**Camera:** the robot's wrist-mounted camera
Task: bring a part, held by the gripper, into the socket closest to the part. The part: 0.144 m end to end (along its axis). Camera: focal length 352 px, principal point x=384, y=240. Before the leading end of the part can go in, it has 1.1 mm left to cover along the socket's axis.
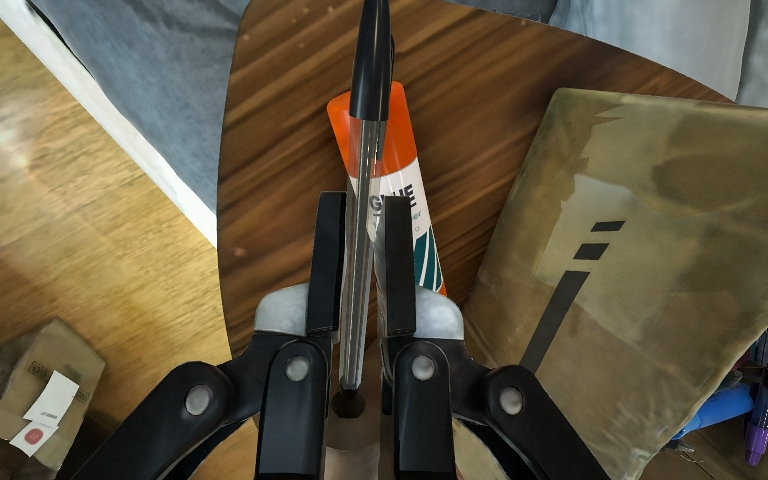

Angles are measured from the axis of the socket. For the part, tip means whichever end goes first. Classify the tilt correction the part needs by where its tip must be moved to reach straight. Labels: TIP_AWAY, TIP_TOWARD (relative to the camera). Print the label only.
TIP_TOWARD
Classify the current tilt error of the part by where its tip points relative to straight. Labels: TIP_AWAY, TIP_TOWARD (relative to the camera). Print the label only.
TIP_AWAY
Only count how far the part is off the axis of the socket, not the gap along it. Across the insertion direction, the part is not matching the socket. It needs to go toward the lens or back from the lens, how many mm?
Toward the lens, 4 mm.
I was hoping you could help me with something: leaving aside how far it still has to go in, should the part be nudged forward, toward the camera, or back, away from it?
forward
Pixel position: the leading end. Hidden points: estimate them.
x=349, y=394
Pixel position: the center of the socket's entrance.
x=348, y=404
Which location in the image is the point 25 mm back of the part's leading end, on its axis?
x=351, y=356
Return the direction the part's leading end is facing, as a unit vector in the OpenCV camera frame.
[-0.10, 0.83, 0.55]
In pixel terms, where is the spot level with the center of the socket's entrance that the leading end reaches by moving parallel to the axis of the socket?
x=348, y=396
